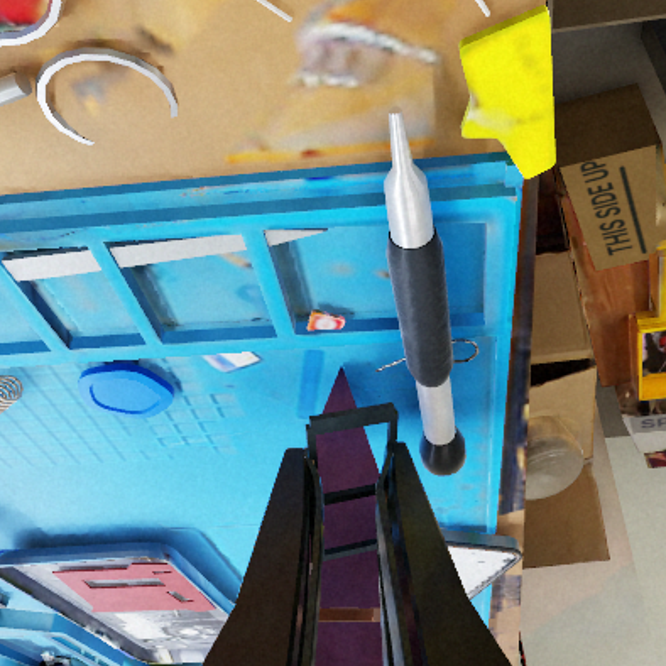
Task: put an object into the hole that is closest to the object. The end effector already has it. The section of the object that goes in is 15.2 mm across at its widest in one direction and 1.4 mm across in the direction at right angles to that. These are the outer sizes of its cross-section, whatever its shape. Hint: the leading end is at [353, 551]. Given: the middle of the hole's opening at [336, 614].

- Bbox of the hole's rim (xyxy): [298, 608, 373, 621]
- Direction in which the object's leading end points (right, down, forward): [-0.01, 0.89, 0.46]
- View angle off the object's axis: 42°
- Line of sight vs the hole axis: 15°
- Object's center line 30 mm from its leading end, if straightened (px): [355, 483]
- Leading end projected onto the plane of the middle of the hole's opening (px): [352, 602]
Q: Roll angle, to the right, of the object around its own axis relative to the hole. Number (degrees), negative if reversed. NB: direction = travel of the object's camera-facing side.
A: 15
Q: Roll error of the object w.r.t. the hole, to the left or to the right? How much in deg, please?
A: Right, 15°
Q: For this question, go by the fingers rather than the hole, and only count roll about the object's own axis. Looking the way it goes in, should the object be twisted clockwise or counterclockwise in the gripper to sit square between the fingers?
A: It should be twisted clockwise in the gripper.
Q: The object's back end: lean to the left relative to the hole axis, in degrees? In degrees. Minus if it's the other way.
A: 0
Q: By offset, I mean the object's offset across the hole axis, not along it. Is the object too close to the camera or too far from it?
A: Too far
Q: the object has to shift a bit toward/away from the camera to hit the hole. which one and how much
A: toward, 2 mm
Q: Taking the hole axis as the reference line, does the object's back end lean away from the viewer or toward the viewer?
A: Away
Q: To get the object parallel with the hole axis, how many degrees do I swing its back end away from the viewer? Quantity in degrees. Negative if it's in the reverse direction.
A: -22
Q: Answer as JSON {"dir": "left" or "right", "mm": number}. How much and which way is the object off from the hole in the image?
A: {"dir": "right", "mm": 4}
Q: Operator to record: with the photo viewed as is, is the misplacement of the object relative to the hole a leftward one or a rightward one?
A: Rightward
